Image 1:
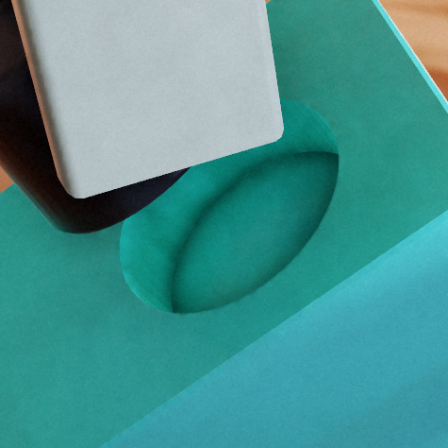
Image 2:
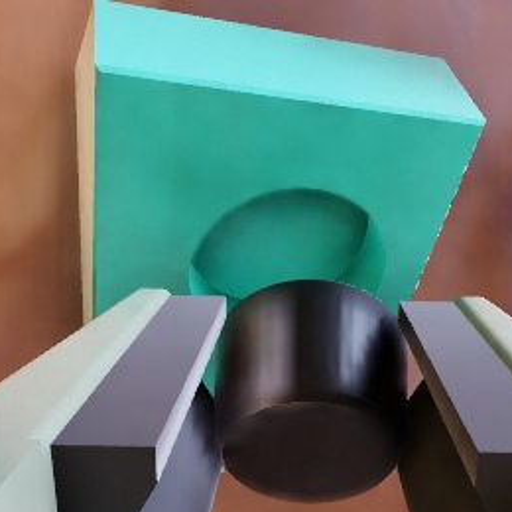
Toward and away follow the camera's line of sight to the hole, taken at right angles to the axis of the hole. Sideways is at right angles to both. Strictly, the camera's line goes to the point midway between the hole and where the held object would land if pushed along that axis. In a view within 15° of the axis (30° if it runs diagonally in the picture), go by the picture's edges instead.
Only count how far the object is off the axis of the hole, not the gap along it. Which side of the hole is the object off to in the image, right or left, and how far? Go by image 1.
Left, 2 mm
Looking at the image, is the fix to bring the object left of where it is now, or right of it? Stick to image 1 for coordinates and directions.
The fix is to bring it right.
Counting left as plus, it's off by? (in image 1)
2 mm
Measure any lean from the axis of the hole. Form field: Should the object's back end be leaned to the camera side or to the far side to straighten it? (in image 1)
The back end should be leaned 12° to the camera side.
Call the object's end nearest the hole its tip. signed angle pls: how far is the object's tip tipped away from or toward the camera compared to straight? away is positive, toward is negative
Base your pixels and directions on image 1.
-12°
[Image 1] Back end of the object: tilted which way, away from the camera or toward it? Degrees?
Away from the camera, 12°
